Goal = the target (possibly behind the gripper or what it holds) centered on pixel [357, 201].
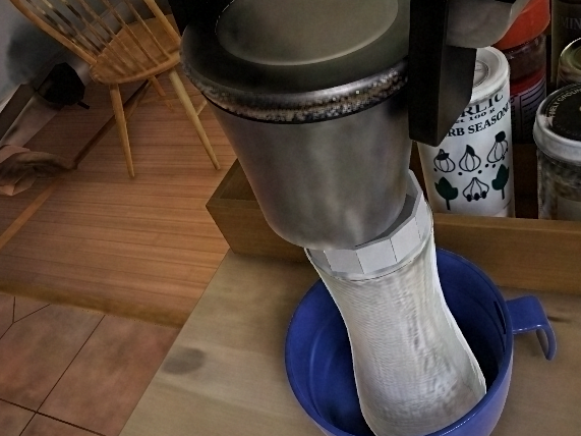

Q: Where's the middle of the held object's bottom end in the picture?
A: [332, 193]
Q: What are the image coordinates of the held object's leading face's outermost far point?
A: [318, 147]
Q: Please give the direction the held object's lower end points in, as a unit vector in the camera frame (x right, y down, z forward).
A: [0.12, 0.66, 0.74]
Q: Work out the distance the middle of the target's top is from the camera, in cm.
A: 18.1 cm
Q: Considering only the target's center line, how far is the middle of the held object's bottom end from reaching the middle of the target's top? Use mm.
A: 8 mm
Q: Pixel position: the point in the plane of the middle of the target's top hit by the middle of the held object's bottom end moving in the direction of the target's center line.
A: [338, 209]
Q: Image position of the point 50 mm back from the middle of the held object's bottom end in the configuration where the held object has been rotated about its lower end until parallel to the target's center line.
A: [283, 60]
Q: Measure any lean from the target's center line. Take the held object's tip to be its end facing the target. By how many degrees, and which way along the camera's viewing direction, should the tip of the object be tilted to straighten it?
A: 6° toward the camera
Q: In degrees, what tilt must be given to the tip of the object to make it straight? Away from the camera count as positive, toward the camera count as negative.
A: -6°
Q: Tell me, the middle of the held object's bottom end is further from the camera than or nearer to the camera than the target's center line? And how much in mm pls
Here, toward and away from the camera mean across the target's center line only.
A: nearer, 1 mm
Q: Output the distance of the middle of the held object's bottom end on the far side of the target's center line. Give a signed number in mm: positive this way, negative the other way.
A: -1
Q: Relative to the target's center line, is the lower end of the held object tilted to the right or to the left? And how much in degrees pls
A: left, 8°
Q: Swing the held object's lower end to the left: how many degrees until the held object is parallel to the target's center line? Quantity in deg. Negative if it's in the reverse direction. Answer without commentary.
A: -8
